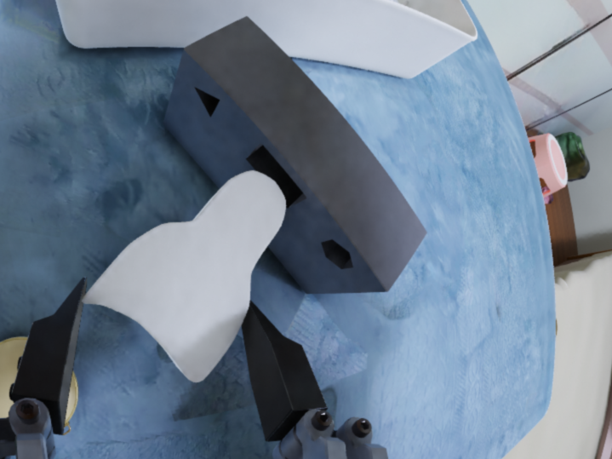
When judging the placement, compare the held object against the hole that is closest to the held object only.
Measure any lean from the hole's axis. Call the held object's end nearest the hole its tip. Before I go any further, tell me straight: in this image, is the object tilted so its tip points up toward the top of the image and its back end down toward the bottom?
Yes

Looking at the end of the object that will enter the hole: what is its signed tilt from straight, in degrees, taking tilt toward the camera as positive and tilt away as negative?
-1.8°

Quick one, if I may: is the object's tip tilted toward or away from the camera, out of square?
Away

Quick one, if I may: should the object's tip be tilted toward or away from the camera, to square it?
Toward
